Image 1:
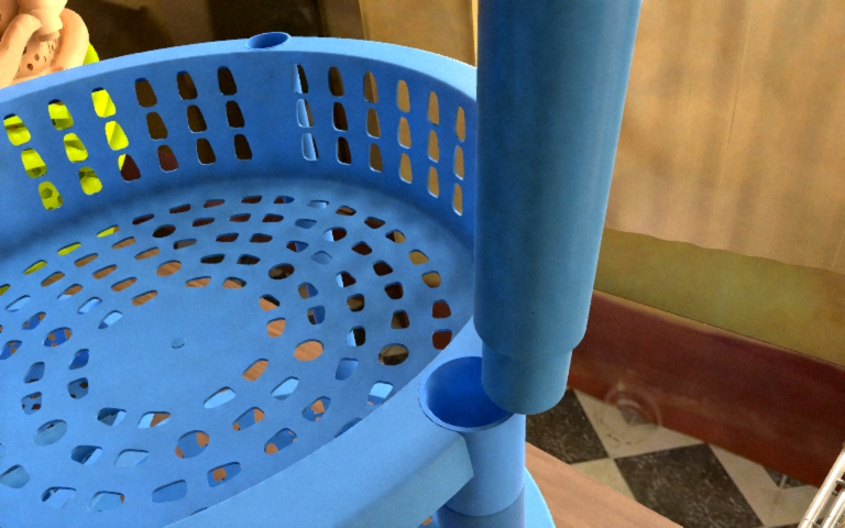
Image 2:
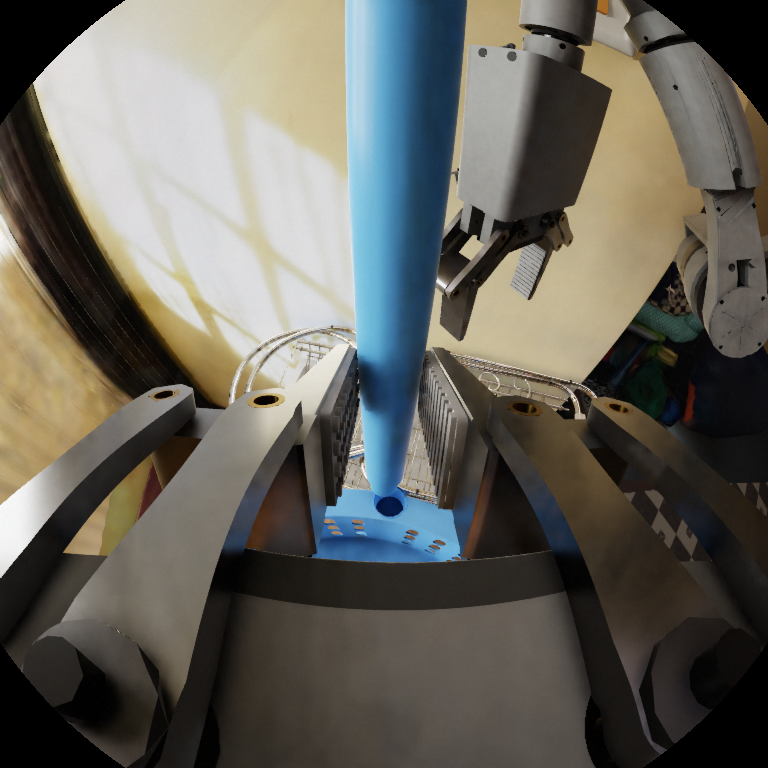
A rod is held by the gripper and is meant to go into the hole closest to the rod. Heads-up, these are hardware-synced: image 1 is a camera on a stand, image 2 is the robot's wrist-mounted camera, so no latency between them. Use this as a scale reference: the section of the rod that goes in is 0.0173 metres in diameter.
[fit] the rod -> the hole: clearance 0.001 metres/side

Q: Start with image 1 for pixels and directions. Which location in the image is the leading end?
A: (523, 382)
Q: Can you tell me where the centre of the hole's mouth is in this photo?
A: (470, 390)
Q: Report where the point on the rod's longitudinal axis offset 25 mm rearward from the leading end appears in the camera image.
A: (531, 293)
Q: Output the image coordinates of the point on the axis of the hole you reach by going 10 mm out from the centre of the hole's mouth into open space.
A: (467, 356)
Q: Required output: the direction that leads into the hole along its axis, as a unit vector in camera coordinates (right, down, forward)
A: [0.10, 0.79, 0.61]
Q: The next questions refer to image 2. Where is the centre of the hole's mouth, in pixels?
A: (390, 501)
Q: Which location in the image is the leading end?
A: (384, 484)
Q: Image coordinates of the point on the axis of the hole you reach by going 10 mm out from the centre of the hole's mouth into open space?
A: (390, 498)
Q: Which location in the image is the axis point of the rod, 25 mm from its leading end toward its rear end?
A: (384, 468)
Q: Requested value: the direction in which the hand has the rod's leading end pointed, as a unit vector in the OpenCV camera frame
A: [-0.02, 0.62, 0.78]
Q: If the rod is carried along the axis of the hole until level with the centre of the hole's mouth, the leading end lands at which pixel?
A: (384, 485)
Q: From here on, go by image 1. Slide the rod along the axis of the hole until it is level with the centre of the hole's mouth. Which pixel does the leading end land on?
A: (523, 392)
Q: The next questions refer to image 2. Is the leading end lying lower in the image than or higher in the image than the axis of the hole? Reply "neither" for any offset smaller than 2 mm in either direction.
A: Higher
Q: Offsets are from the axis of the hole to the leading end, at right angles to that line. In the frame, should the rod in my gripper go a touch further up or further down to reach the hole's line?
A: down
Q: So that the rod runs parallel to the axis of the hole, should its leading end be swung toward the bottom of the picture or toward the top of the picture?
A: Up
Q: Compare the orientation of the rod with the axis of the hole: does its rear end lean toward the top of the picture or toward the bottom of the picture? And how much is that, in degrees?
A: Up, 5 degrees
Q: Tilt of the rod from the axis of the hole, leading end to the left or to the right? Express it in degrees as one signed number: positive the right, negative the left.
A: -1
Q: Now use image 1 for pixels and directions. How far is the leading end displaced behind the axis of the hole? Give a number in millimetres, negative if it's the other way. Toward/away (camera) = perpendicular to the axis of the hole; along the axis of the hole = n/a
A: -1.3
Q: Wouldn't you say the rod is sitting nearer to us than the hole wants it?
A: Yes
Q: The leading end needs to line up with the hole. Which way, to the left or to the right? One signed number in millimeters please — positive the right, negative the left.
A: -11.0
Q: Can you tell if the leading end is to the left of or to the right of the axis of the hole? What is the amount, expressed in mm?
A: Right, 11.0 mm
